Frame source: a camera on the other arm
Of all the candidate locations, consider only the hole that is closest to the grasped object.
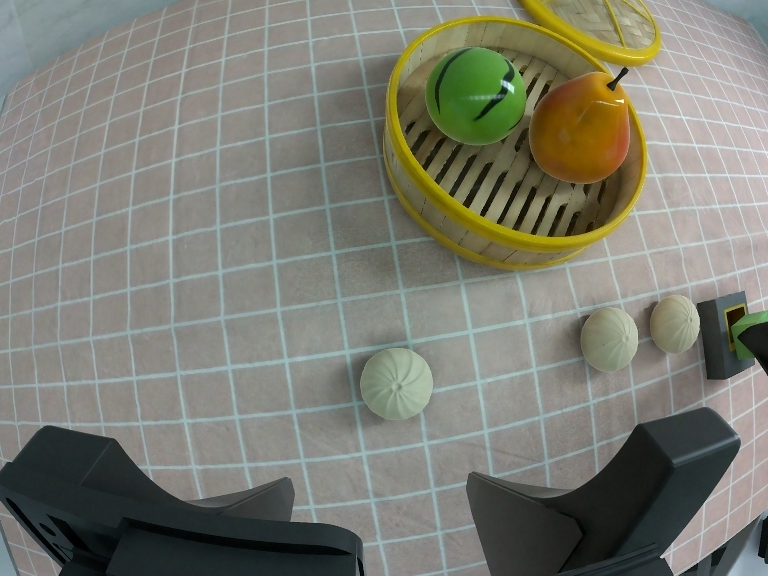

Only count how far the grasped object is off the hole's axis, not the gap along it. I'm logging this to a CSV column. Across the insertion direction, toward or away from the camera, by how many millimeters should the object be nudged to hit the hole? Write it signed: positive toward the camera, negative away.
3.0
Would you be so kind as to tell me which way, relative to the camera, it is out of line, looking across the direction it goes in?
Away from the camera
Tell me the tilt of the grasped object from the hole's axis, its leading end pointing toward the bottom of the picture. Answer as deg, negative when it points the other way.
0.6
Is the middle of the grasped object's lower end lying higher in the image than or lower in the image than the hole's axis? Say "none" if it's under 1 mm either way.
Lower
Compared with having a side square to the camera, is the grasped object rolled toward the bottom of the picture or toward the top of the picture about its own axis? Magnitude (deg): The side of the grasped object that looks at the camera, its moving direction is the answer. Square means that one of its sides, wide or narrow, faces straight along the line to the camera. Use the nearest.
18.9° down
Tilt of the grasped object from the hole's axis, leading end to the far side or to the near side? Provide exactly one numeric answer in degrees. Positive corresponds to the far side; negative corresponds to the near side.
-3.2
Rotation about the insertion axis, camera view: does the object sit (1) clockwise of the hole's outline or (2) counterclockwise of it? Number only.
2
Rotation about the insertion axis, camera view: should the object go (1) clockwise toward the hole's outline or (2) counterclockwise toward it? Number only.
1
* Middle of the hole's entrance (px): x=738, y=326
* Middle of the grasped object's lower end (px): x=741, y=336
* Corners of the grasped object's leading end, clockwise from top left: x=730, y=327, x=745, y=314, x=752, y=346, x=737, y=359
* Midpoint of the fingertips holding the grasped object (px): x=746, y=328
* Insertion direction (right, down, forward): [-0.02, 0.17, 0.98]
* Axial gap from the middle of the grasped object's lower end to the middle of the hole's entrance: 2.3 mm
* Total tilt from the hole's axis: 3.2°
